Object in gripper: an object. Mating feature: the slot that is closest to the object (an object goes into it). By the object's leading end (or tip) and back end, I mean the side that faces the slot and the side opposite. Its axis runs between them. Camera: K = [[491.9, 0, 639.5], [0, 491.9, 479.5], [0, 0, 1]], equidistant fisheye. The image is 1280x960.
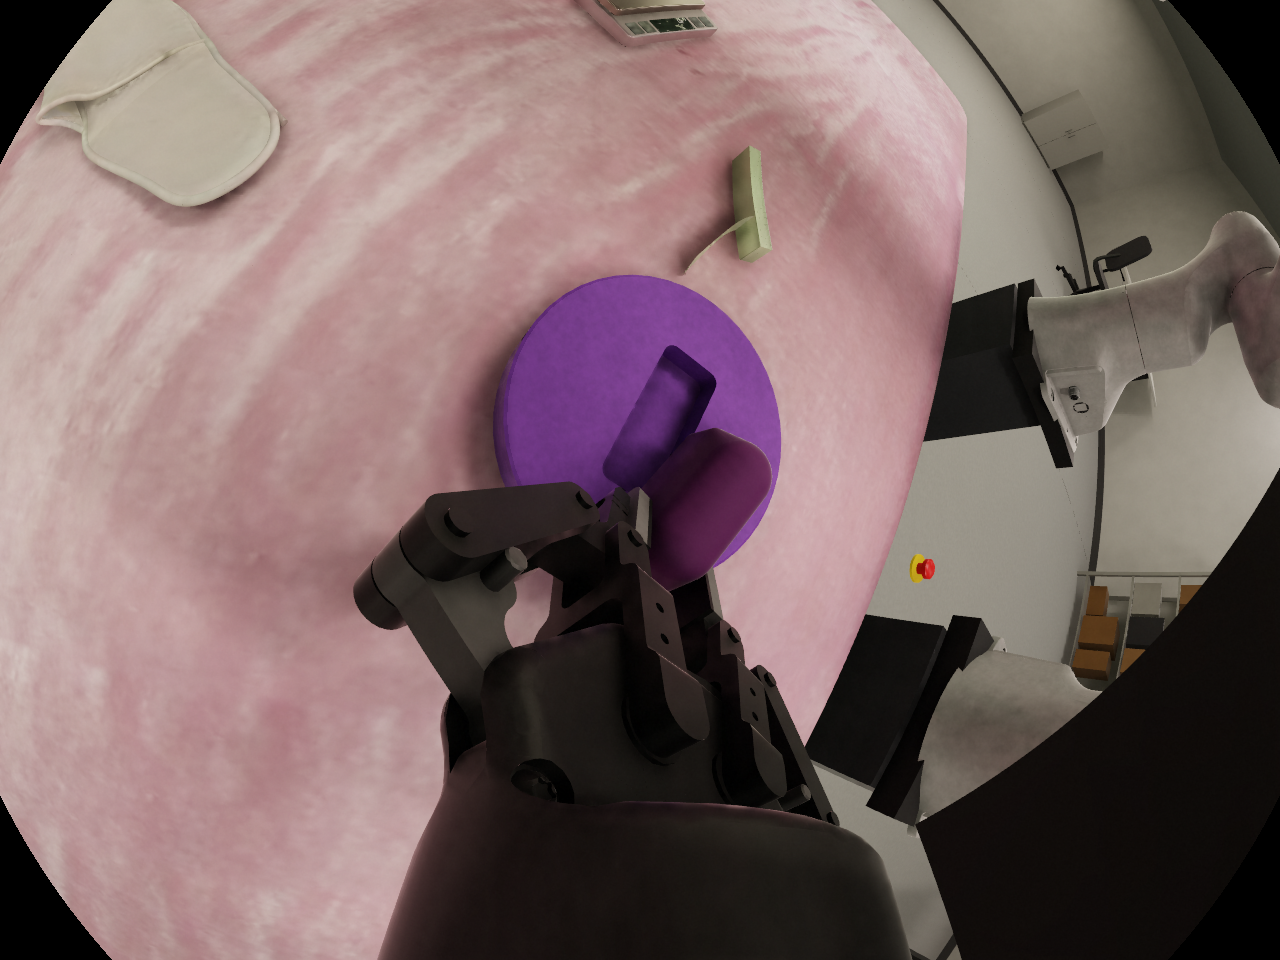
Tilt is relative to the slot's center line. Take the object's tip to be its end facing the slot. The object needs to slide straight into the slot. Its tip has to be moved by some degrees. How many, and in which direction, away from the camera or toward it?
3 degrees, toward the camera.

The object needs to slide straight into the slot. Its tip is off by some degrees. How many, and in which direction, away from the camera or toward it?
3 degrees, away from the camera.

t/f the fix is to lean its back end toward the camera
false

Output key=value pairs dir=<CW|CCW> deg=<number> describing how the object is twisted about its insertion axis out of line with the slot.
dir=CW deg=14

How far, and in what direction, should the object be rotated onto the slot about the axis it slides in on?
14 degrees counterclockwise

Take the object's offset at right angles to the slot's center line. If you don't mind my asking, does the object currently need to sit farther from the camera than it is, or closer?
farther

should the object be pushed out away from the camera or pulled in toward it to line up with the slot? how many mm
pushed out away from the camera, 7 mm

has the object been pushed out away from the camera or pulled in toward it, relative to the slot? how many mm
pulled in toward the camera, 7 mm

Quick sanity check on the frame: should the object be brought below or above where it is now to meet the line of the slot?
Above
